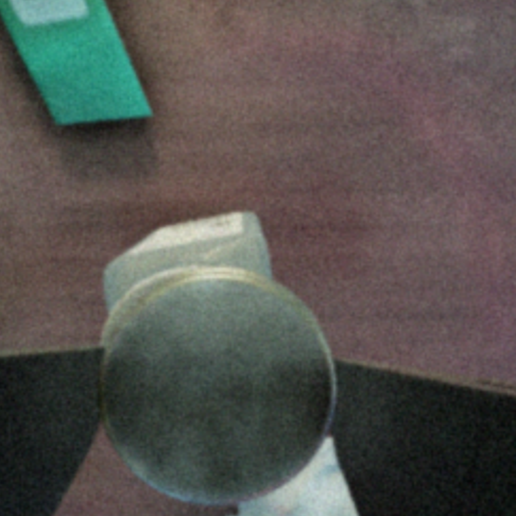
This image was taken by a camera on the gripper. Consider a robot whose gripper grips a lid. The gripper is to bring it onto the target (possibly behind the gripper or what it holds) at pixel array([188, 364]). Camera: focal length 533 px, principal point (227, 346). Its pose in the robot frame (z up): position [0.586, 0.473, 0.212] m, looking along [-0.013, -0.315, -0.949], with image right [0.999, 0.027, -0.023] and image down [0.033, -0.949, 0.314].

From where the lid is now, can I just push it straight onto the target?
No. Tilt the lid's tail end 9° further from the camera, pivoting on its leading end. Move the lid 7 mm to the left and 1 mm further from the camera. Then guide it straight on.
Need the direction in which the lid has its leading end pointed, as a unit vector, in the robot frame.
[-0.02, -0.15, -0.99]
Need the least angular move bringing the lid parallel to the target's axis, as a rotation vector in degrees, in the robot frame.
[9, -1, 0]
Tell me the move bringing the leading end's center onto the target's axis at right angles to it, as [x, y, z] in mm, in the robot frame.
[-6.7, -0.2, 0.0]
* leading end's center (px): (218, 380)
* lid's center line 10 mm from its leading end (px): (217, 393)
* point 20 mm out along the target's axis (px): (178, 403)
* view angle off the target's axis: 21°
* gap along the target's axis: 9 mm
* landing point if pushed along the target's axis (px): (220, 364)
